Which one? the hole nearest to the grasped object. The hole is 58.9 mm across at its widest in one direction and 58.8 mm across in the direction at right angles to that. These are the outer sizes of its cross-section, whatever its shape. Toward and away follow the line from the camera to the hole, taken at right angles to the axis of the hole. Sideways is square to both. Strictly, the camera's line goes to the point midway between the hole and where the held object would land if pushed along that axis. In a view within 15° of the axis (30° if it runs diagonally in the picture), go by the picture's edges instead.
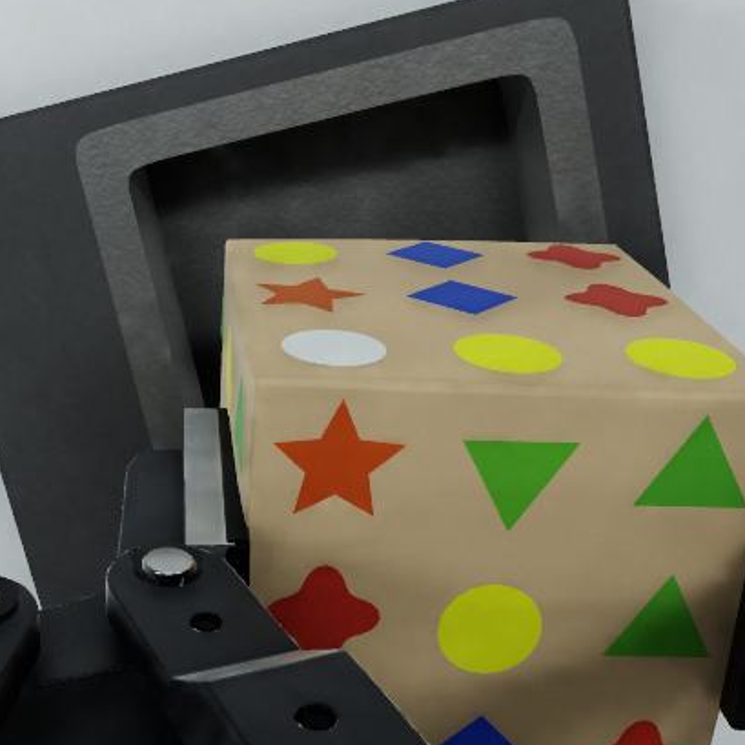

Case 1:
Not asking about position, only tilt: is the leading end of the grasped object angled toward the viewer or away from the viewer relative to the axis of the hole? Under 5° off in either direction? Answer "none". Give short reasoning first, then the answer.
If it were straight, the grasped object would be seen about 18° from end-on
It's seen about 26° from end-on
Its tail end leans 26 - 18 = 8° away from the viewer, so its leading end points toward the viewer
Final answer: toward
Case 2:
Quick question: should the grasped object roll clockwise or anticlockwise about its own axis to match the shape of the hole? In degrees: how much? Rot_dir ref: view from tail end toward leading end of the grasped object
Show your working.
Across its leading end, its midline runs from (219, 414) to (590, 419)
Matched to the hole, that would run from (224, 457) to (590, 374)
So it's rolled about 15° clockwise
Final answer: 15° anticlockwise
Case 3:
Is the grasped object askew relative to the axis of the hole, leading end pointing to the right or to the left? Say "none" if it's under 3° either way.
none
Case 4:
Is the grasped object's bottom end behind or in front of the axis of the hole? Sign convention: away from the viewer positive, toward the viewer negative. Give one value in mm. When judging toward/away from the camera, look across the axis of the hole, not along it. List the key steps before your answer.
Leading end at (404, 417), hole at (365, 317)
Gap along the axis ≈ 6.8 mm
Pushed straight in, it lands at (399, 403)
Its miss has a component of 93.3 px away from the viewer
Scale that way ≈ 6.48 px/mm
Offset = 93.3 / 6.48 = 14.4 mm
Final answer: 14.4
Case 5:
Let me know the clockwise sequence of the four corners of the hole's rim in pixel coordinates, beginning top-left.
(123, 168), (532, 67), (598, 459), (217, 537)
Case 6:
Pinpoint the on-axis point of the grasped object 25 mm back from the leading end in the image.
(436, 495)
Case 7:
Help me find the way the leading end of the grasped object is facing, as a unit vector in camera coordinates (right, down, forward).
[0.01, -0.40, 0.92]
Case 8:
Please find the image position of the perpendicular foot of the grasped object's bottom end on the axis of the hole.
(369, 327)
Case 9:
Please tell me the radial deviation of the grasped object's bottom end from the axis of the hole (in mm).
14.4
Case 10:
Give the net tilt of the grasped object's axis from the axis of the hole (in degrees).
8
